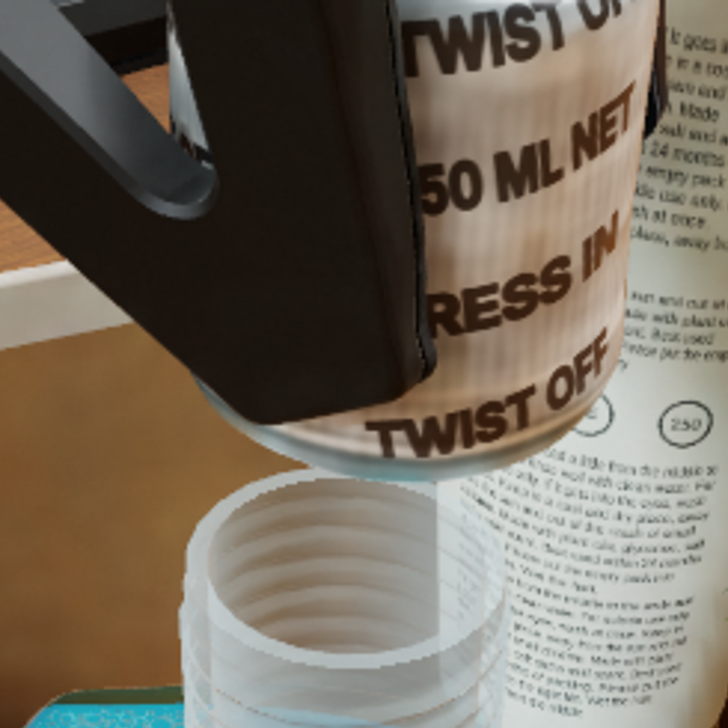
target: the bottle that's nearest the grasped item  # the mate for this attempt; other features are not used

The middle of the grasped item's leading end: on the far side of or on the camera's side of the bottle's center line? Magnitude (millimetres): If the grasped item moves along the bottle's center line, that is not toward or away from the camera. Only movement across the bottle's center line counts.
far side, 10.1 mm

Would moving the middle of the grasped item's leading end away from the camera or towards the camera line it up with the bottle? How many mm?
towards, 10.1 mm

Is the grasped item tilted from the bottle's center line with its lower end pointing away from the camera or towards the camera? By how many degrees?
away, 1°

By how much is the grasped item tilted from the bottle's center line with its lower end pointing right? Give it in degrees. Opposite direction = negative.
-1

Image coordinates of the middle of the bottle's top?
[348, 561]

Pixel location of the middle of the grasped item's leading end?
[397, 360]

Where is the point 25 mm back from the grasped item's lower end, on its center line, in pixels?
[415, 54]

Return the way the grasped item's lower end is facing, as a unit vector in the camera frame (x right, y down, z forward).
[-0.18, 0.71, 0.68]

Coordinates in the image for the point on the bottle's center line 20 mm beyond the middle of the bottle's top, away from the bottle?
[352, 337]

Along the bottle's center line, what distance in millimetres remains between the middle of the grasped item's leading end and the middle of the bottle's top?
11.3 mm

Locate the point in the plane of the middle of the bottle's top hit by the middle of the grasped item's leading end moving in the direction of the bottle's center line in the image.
[393, 480]

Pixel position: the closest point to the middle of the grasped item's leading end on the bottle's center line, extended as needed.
[350, 439]

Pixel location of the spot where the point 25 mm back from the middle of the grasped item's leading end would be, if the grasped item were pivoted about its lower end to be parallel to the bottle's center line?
[408, 52]
